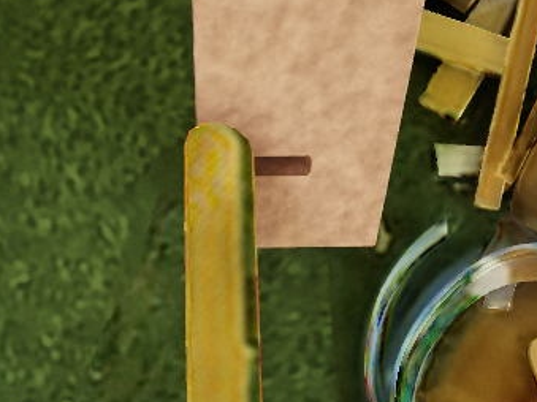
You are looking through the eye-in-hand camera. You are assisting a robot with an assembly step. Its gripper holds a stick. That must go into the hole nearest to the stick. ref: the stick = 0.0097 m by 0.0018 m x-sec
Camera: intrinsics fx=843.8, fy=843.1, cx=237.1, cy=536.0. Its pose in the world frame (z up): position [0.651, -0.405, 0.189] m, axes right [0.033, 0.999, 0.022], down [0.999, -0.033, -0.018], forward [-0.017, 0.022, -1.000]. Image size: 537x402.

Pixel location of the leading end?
(217, 125)
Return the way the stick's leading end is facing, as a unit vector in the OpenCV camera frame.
[-0.03, -0.97, 0.23]
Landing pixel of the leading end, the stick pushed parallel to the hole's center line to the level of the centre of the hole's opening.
(217, 112)
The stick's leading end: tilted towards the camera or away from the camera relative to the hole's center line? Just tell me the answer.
towards
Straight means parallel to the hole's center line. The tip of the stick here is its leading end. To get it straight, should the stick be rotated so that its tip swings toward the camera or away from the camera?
Away from the camera
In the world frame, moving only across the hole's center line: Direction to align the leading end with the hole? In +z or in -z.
-z
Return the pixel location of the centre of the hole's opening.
(273, 166)
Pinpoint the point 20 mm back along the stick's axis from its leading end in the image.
(221, 253)
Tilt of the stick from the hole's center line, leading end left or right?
right
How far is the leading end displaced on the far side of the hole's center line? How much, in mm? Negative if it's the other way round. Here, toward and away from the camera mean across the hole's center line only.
-9.6
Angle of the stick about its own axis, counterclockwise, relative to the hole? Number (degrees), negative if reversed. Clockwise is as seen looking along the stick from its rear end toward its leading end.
-12
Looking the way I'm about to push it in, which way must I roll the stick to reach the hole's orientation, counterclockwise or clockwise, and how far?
Counterclockwise, 12°.
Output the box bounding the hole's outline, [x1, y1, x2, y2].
[235, 155, 311, 176]
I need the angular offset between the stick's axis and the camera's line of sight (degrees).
51
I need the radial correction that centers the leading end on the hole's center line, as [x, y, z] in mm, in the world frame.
[4.2, 8.3, -7.9]
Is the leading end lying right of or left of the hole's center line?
left
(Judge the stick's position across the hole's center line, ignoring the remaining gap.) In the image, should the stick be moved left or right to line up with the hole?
Right
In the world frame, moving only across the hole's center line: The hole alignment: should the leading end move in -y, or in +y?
+y
